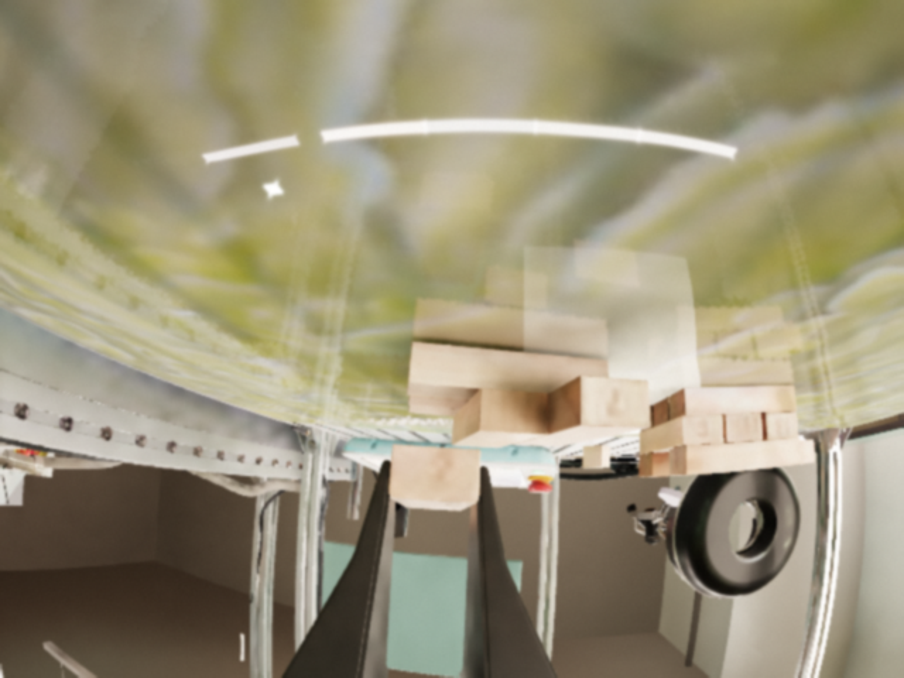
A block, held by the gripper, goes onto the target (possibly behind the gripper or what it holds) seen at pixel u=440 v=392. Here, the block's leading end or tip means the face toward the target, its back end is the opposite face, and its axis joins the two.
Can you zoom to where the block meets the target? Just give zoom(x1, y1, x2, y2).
zoom(330, 340, 550, 560)
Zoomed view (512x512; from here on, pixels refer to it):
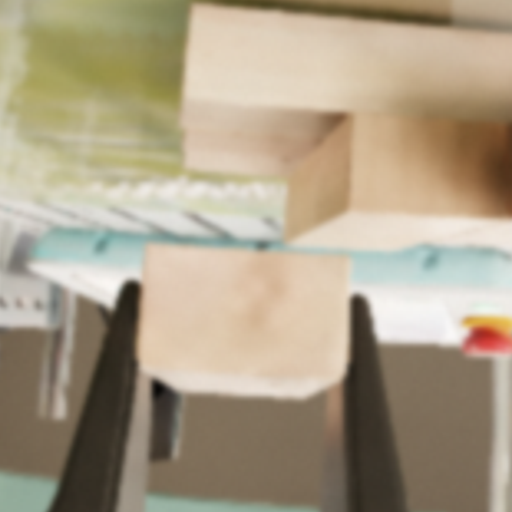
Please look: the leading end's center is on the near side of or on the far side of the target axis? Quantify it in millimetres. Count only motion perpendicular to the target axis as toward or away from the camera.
Unclear from this view: somewhere between 10.0 mm to the near side and 1.0 mm to the far side. I'd look again from closer, or from another side.
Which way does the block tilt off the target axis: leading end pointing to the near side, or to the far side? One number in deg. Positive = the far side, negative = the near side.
7
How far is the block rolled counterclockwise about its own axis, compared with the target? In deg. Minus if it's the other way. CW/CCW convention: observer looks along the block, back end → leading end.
5
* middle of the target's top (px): [257, 121]
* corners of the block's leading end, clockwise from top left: [144, 241], [351, 254], [308, 321], [180, 314]
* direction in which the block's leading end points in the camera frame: [0.05, -0.90, 0.42]
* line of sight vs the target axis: 79°
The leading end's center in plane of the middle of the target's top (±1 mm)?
no
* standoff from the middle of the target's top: 26.9 mm
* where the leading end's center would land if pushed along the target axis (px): [257, 120]
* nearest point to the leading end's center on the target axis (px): [245, 292]
